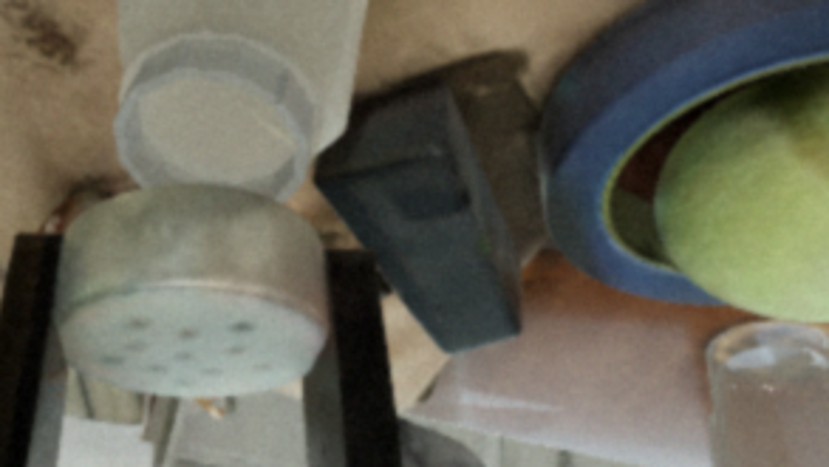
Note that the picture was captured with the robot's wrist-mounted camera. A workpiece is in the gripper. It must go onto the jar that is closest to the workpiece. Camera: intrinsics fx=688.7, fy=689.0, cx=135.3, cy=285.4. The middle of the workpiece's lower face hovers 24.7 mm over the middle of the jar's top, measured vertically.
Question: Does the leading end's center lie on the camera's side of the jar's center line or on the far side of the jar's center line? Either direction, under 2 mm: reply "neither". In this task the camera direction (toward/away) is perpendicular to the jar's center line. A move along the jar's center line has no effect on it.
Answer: neither
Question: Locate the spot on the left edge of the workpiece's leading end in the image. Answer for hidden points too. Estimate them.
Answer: [57, 246]
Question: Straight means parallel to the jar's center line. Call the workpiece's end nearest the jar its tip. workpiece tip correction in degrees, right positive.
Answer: 13
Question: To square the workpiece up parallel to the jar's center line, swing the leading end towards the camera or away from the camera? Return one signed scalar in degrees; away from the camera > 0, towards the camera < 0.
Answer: 4
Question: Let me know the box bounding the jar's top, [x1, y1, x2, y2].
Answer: [113, 68, 307, 221]
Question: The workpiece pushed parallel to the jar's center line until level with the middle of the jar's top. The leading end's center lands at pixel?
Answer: [220, 154]
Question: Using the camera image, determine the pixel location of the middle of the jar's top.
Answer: [207, 153]
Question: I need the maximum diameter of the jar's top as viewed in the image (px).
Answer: 199
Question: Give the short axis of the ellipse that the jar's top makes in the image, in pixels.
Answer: 147
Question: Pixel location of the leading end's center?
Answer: [188, 260]
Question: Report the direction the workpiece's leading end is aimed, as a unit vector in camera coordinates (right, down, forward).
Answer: [0.06, -0.86, 0.50]
